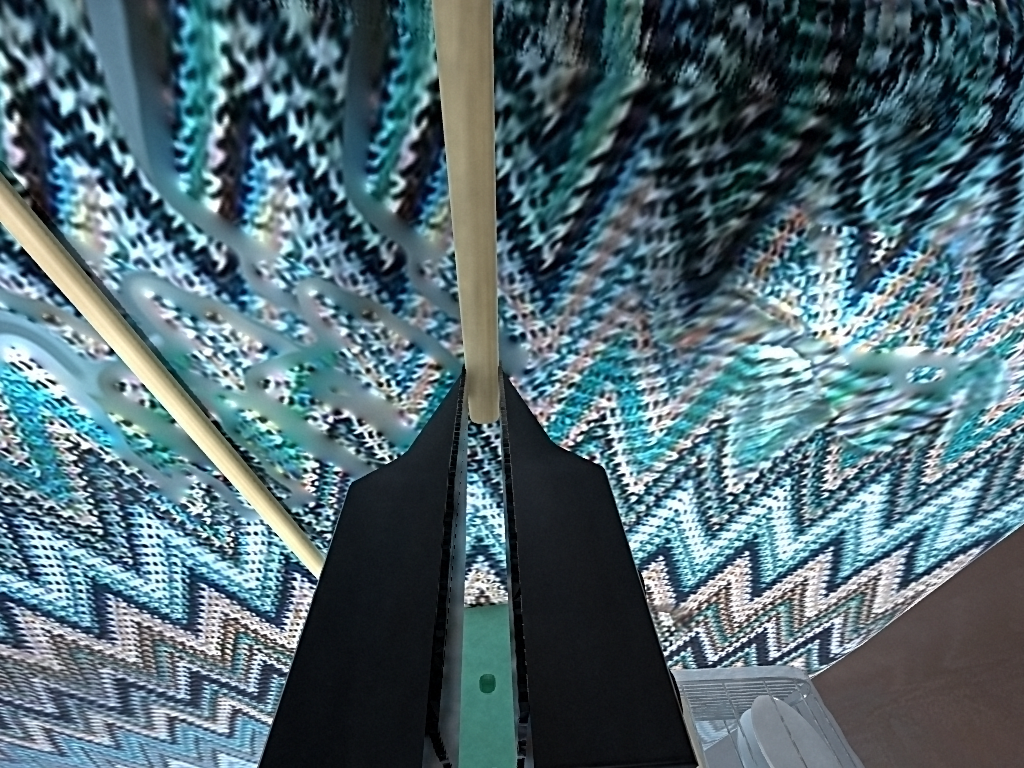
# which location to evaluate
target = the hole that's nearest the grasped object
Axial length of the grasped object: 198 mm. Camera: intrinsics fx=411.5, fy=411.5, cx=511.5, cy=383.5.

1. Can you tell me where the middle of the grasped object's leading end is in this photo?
[484, 416]
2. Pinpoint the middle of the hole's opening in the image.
[487, 683]
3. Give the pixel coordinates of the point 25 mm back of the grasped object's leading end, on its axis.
[479, 314]
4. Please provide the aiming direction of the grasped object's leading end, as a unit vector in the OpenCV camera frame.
[-0.01, 0.74, 0.67]
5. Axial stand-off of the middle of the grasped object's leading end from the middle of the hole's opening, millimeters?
156.4 mm
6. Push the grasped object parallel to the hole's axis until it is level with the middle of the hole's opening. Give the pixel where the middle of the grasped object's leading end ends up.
[495, 700]
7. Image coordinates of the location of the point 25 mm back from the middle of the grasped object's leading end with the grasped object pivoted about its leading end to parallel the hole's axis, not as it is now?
[480, 305]
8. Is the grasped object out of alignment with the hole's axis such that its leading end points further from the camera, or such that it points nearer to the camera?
Further
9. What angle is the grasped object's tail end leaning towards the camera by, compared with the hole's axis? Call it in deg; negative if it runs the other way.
7
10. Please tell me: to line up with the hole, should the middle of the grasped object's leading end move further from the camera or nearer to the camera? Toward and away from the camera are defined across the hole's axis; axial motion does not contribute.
Further
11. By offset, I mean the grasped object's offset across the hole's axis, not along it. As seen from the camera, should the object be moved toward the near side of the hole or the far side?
far
